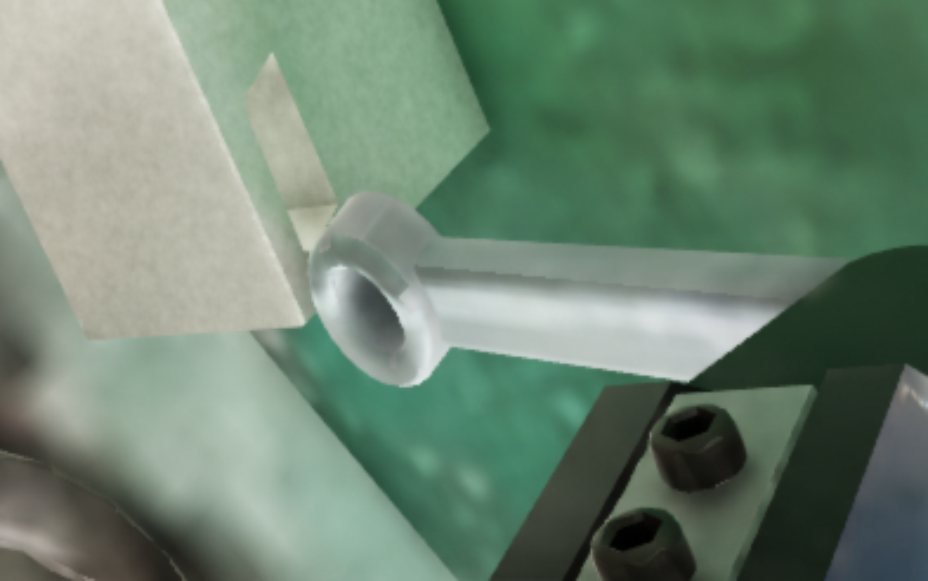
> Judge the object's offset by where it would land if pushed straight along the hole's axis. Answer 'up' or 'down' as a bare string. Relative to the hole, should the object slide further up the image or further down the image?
up

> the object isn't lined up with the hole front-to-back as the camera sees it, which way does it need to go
forward, toward the camera

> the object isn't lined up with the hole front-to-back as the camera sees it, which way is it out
back, away from the camera

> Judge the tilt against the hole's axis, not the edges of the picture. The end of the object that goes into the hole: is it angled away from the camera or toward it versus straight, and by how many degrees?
Away from the camera, 13°

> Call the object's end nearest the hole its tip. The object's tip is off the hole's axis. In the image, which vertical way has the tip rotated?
Up
